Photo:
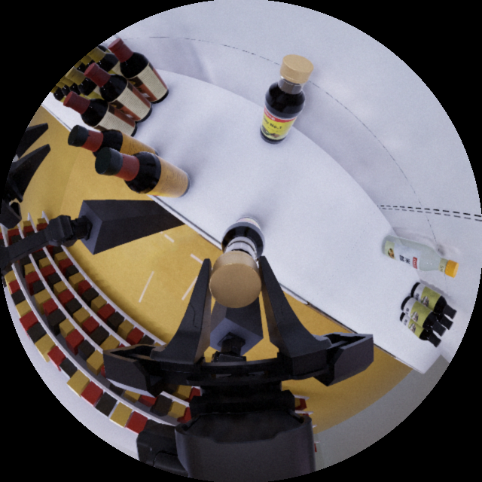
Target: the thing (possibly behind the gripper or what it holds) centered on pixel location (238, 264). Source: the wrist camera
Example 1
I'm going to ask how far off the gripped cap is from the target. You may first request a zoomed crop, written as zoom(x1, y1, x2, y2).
zoom(180, 230, 280, 330)
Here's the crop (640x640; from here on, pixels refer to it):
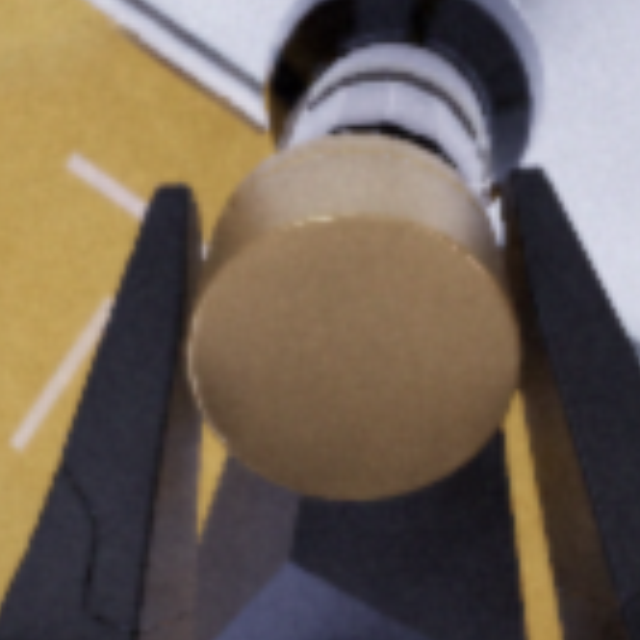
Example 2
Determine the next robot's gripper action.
Swing the gripped cap's rear end 6° to the left and 4° toward the viewer, pivoting on its leading end. Shift the gripped cap 2 mm to the right. Then push it straight on.
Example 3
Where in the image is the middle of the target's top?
(374, 219)
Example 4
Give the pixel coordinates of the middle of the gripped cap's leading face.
(354, 270)
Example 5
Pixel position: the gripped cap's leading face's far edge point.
(333, 394)
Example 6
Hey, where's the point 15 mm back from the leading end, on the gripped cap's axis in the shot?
(358, 329)
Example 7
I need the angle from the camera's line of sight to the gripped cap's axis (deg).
27
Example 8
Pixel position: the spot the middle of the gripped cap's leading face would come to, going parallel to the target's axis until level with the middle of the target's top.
(363, 221)
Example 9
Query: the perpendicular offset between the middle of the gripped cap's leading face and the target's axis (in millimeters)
2
